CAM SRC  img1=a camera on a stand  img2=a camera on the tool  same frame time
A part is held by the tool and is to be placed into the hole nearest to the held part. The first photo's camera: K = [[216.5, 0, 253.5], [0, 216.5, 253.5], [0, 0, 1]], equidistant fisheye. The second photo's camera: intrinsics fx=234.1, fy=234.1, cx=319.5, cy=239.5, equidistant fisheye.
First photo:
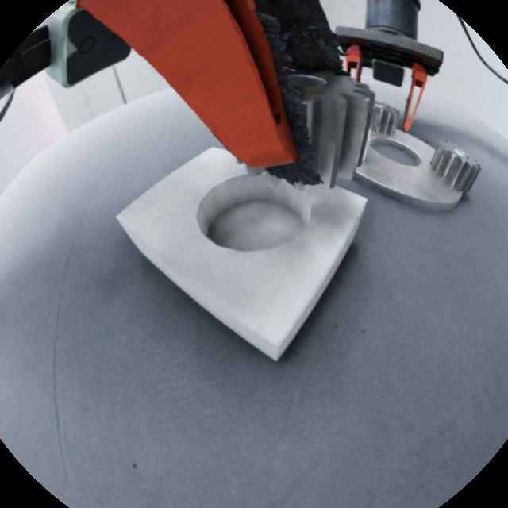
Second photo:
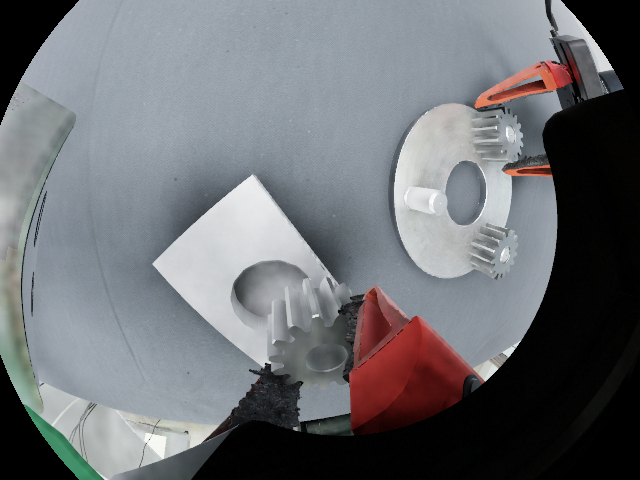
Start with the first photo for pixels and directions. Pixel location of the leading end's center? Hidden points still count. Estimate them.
(298, 151)
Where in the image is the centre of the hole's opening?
(252, 204)
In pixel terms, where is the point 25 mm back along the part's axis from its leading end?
(298, 80)
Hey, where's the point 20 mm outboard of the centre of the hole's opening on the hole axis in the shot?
(247, 158)
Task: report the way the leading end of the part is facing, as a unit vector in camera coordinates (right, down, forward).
[0.12, 0.52, 0.85]
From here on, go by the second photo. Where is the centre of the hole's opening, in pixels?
(273, 299)
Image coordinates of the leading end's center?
(315, 317)
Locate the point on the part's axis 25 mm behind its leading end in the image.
(326, 358)
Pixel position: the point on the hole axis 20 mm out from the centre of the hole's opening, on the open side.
(275, 322)
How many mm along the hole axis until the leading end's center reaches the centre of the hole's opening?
19.1 mm
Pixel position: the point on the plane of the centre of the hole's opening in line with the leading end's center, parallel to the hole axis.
(307, 297)
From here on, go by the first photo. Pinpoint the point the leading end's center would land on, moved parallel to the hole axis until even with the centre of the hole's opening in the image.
(296, 194)
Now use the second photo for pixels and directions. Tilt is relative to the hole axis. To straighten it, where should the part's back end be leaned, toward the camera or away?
It should be leaned toward the camera.
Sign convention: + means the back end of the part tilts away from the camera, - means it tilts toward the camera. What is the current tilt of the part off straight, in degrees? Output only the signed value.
+3
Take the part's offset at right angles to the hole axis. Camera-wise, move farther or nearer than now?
Nearer
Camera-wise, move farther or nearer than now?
Nearer
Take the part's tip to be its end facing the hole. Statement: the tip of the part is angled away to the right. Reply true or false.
true
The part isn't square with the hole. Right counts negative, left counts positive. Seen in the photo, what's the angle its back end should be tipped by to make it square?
-4°
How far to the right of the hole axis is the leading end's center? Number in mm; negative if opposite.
17.7
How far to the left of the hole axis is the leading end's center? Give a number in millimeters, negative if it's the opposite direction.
-17.7
